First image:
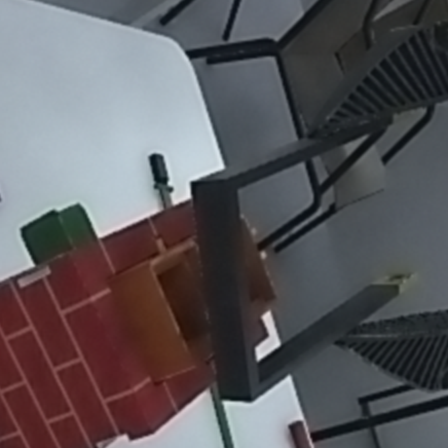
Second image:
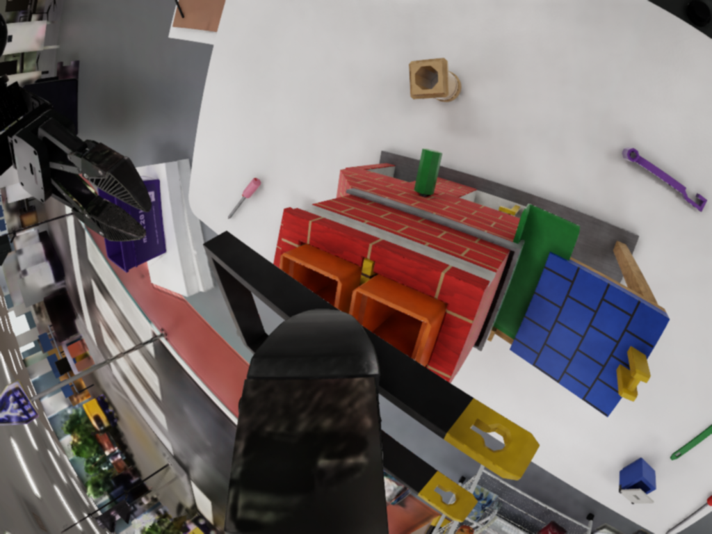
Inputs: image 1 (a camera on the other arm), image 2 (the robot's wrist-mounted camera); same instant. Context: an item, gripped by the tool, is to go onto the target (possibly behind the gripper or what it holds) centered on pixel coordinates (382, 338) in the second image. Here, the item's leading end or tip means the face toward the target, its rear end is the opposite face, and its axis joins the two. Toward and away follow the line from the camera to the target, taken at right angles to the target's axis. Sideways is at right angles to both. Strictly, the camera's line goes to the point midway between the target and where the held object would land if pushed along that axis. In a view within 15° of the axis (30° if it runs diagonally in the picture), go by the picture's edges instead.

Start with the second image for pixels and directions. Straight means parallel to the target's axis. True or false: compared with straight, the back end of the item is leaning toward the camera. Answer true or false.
false
